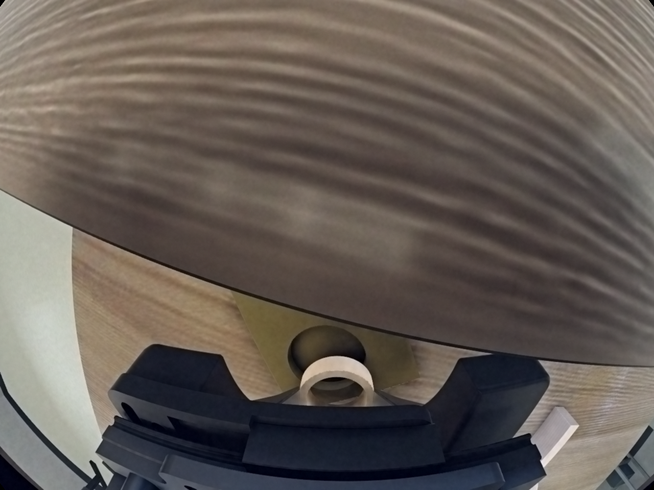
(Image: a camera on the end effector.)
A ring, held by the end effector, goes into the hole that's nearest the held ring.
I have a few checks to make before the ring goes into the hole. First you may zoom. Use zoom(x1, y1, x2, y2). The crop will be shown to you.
zoom(240, 260, 430, 450)
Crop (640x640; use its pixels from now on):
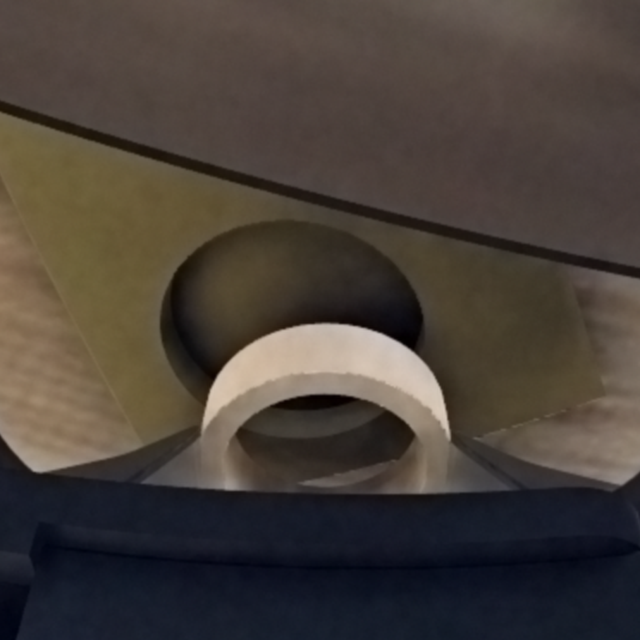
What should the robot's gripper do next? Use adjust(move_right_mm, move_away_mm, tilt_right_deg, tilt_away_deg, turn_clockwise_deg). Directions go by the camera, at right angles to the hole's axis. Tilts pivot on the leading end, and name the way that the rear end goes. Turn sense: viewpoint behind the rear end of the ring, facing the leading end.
adjust(-8.1, -13.2, -3, 1, 0)
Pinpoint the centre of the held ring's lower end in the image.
(325, 419)
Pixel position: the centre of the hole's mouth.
(290, 337)
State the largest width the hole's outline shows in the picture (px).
265
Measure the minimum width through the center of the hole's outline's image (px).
216
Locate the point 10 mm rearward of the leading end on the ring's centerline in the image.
(324, 453)
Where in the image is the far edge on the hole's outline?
(277, 437)
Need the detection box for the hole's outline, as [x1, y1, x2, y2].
[161, 220, 424, 438]
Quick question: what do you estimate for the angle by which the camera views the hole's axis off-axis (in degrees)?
33
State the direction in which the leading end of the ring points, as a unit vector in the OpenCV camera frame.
[0.04, -0.15, 0.99]
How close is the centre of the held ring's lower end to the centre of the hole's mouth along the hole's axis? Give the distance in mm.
5.3 mm
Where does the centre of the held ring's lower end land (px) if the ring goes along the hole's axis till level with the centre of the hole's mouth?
(327, 402)
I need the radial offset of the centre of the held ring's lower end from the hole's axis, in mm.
15.5
